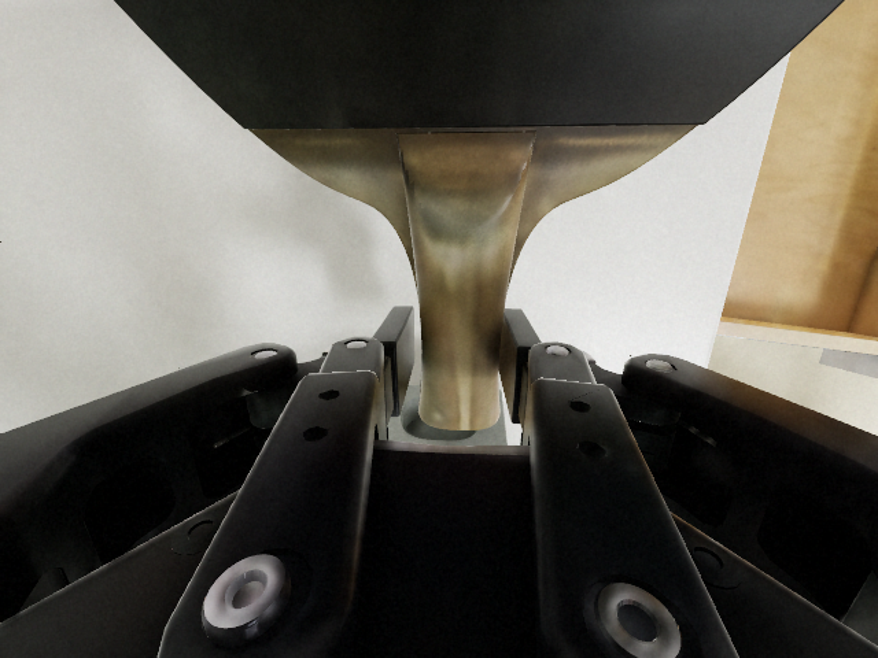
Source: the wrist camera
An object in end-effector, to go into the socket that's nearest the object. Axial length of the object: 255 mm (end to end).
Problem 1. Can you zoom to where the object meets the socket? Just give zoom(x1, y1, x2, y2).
zoom(190, 80, 700, 590)
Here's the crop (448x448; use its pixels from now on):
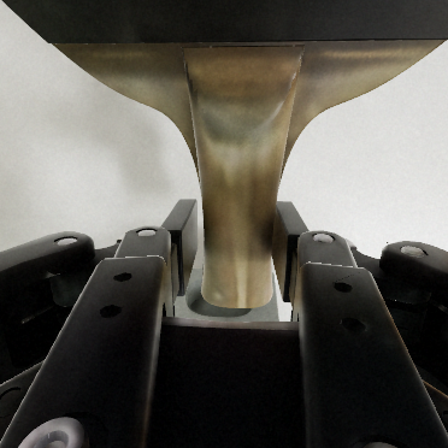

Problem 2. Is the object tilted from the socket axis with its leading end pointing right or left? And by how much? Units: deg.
right, 1 deg

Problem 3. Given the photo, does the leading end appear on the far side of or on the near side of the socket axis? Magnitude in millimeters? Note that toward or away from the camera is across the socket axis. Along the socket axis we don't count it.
near side, 17 mm

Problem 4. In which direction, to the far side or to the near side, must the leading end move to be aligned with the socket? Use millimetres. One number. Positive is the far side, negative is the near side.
17

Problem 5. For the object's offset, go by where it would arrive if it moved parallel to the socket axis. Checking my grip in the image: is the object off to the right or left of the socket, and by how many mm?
Right, 8 mm

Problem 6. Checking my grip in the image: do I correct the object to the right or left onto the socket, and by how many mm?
Left, 8 mm

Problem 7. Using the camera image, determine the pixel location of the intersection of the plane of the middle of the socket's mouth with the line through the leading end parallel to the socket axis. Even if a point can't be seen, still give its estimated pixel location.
(234, 323)

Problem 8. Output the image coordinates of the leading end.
(236, 290)

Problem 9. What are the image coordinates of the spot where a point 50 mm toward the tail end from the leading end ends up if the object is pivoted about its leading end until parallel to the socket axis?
(242, 200)

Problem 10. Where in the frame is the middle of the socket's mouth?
(220, 296)

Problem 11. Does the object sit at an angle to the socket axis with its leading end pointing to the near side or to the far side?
far side

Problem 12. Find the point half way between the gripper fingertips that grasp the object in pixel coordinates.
(234, 222)
